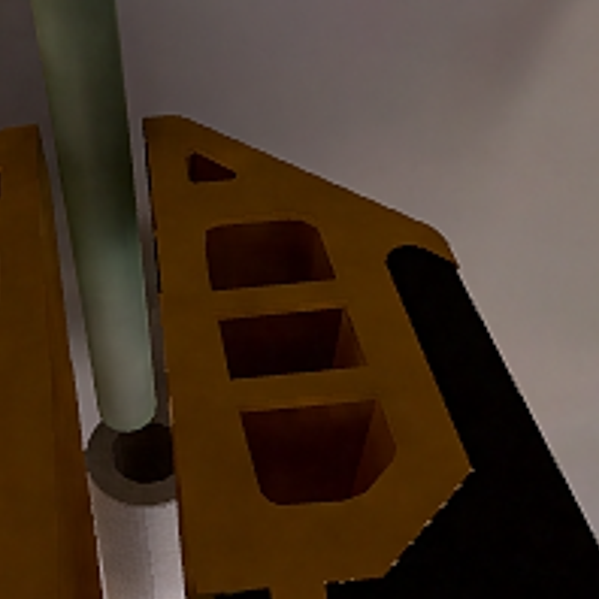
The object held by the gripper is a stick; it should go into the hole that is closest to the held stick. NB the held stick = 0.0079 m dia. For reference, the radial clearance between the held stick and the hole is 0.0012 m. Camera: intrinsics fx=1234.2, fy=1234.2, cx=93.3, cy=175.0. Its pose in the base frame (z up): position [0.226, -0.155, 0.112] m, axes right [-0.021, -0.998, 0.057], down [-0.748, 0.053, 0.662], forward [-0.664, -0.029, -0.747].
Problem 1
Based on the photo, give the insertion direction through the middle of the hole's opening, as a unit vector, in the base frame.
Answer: [-1.00, -0.07, 0.00]
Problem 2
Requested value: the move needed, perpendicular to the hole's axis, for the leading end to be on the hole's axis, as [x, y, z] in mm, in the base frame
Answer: [0.2, -2.1, 1.7]
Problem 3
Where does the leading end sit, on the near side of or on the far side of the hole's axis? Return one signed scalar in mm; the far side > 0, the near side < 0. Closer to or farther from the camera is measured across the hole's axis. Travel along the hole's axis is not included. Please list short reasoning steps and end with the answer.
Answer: Leading end at (127, 406), hole at (147, 452)
Gap along the axis ≈ 8.7 mm
Pushed straight in, it lands at (131, 443)
Its miss has a component of 10.0 px to the far side
Scale that way ≈ 5.87 px/mm
Offset = 10.0 / 5.87 = 1.7 mm
Answer: 1.7
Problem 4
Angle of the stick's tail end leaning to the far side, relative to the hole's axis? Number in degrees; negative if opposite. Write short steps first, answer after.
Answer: Leading end at (127, 406)
50 mm back along its center line: (94, 159)
If it were straight, that would be at (92, 127)
The difference has a component of 30.2 px to the near side
At about 5.91 px/mm, that's 30.2 / 5.91 = 5.1 mm
Its tail end leans asin(5.1 / 50) = 6° that way, so its leading end points to the far side
Answer: -6
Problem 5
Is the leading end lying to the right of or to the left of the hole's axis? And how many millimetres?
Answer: 2.1 mm left
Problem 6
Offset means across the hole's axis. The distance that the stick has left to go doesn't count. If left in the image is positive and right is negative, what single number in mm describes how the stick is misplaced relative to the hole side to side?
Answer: +2.1 mm
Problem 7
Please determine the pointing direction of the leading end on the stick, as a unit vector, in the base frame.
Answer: [-0.99, -0.07, -0.10]
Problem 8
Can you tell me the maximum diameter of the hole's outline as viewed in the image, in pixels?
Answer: 75
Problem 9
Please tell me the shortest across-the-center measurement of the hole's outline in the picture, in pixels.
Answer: 61
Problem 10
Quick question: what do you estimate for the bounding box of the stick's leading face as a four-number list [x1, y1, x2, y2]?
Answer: [98, 381, 156, 431]
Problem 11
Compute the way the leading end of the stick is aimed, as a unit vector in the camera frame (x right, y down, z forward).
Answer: [0.09, 0.67, 0.74]
